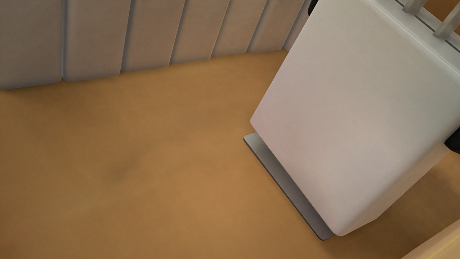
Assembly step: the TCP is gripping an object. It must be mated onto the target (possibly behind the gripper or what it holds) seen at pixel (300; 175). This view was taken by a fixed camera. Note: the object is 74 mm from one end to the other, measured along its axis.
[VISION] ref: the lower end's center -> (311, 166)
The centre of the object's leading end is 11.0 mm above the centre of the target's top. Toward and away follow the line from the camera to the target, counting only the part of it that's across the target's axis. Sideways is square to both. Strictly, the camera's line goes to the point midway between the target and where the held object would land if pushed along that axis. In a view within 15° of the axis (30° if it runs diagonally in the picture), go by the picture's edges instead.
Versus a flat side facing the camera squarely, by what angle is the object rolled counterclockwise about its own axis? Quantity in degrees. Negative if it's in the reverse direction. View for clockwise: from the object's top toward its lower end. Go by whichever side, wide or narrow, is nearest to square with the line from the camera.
-22.0
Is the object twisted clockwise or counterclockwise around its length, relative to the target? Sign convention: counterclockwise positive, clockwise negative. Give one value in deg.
-1.4
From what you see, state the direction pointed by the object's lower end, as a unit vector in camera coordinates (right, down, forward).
[-0.37, 0.68, 0.64]
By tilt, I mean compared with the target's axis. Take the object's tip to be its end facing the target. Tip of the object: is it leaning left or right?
Left.
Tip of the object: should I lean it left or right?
Right.
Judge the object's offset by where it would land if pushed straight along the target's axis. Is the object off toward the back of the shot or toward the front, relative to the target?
Toward the front
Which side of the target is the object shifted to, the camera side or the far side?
The camera side, 4 mm.
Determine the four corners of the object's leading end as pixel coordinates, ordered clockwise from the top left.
(246, 119), (292, 110), (381, 216), (336, 239)
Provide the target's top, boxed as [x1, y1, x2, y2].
[241, 122, 362, 242]
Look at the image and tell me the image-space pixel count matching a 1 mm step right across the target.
2.6
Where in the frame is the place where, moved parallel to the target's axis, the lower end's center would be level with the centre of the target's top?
(299, 183)
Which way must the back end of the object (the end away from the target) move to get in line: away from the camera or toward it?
Toward it
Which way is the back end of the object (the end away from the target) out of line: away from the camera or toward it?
Away from the camera
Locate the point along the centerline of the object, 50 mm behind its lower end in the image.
(397, 58)
